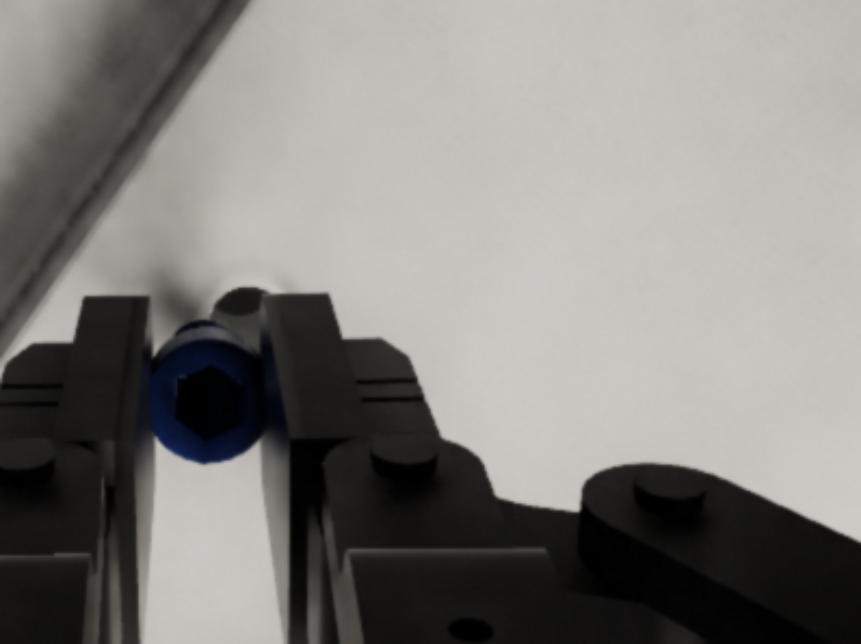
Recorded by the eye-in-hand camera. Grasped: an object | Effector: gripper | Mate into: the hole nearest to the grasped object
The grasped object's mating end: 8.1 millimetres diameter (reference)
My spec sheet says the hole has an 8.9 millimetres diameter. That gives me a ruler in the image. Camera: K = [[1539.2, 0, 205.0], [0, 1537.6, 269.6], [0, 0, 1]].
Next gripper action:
Tilt the object's tail end 12° away from the camera, pivoting on its leading end. Shift the object 5.8 mm right and 1.3 mm towards the camera. Then guide it straight in.
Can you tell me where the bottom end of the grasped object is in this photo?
(202, 353)
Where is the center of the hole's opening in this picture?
(247, 323)
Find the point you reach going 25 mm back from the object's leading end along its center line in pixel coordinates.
(208, 396)
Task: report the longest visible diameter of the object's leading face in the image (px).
70 px
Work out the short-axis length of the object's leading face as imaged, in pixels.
68 px
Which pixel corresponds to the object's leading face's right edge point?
(237, 347)
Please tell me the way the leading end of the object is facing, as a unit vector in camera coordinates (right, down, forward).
[-0.02, -0.12, 0.99]
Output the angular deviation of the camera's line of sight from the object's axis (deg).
10°
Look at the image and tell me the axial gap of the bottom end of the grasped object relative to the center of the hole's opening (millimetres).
4.1 mm
